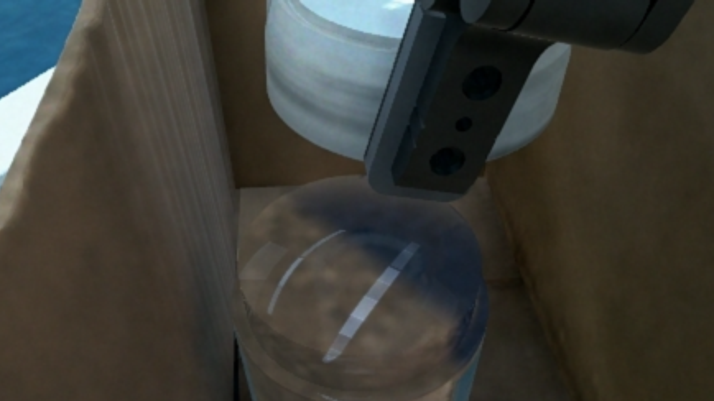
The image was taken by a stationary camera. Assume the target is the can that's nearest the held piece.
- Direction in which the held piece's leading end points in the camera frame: [0.00, 0.71, 0.71]
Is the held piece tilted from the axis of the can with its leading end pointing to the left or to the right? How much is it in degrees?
Left, 2°
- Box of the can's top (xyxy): [239, 174, 482, 355]
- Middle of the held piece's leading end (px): x=408, y=81
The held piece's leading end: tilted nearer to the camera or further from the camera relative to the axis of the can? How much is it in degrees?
Nearer, 1°
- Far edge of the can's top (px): x=363, y=174
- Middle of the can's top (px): x=358, y=252
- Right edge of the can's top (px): x=483, y=257
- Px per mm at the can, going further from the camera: 2.9
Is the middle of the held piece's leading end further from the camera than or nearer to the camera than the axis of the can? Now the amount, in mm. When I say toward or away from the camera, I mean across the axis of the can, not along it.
Further, 30.3 mm
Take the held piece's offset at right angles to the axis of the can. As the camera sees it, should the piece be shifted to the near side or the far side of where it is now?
the near side
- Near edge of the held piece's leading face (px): x=410, y=169
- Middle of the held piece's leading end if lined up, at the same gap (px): x=358, y=154
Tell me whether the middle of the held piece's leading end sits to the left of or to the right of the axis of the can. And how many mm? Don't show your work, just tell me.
Right, 11.2 mm
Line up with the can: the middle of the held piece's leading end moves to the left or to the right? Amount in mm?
Left, 11.2 mm
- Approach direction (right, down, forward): [0.04, 0.70, 0.71]
